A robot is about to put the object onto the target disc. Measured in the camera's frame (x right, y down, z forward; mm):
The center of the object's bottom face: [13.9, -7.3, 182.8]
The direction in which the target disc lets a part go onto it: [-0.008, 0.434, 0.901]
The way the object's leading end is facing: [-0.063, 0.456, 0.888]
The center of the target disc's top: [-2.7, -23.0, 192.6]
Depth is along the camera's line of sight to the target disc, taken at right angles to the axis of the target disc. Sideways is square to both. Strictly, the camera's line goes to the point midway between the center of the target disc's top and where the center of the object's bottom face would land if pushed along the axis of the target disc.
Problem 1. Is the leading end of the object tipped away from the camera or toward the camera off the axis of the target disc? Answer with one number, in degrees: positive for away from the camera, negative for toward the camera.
-2
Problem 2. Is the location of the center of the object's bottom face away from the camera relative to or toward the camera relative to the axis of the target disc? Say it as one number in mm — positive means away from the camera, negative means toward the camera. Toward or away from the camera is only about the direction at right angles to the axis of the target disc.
-17.2
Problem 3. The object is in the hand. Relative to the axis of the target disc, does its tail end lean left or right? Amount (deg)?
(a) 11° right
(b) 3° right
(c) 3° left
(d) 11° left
b
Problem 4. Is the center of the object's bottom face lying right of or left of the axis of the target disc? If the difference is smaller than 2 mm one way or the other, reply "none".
Right
